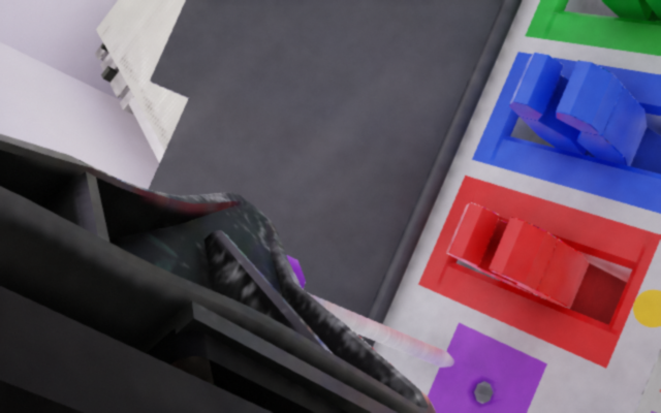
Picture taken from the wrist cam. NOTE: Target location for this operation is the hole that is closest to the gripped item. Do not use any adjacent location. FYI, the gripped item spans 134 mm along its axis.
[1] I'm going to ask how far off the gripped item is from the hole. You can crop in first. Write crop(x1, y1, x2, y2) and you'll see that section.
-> crop(370, 283, 500, 413)
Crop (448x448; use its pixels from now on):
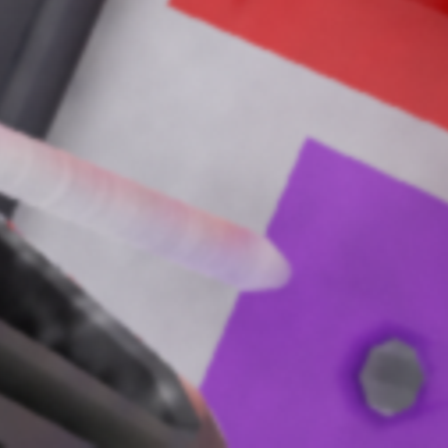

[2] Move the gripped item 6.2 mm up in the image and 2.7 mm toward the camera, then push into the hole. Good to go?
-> No. That move goes the wrong way. Tilt the gripped item's tail end 4° down in the image and 8° toward the camera, pivoting on its leading end. Move the gripped item 6.2 mm down in the image and 2.7 mm toward the camera. Then guide it straight in.

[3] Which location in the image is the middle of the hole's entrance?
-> (379, 374)

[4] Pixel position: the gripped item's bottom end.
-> (279, 273)

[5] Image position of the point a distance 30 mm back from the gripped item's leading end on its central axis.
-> (58, 182)

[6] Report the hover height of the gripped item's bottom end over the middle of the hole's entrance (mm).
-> 17.0 mm

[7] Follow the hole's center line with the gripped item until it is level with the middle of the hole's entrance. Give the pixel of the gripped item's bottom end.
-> (371, 301)

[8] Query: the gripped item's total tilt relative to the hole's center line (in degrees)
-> 9°
